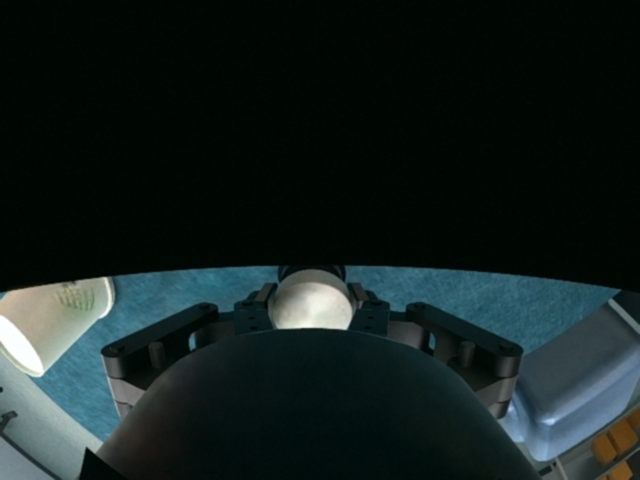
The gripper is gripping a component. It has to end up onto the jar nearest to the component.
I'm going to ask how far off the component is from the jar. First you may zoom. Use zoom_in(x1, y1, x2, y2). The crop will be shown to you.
zoom_in(250, 240, 370, 360)
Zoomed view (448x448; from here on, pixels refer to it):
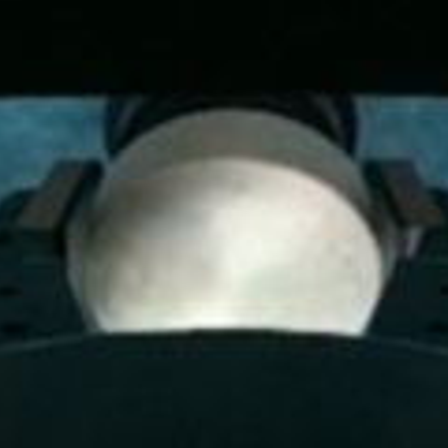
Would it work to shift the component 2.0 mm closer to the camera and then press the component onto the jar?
Yes. It's already straight, so go ahead.
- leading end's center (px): (232, 228)
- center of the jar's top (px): (229, 181)
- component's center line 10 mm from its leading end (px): (232, 272)
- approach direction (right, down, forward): [-0.01, -0.42, 0.91]
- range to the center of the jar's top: 17.5 cm
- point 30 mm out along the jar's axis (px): (226, 313)
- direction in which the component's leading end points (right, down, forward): [-0.02, -0.44, 0.90]
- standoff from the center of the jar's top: 8.8 mm
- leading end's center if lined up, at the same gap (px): (228, 216)
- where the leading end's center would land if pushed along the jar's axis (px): (233, 192)
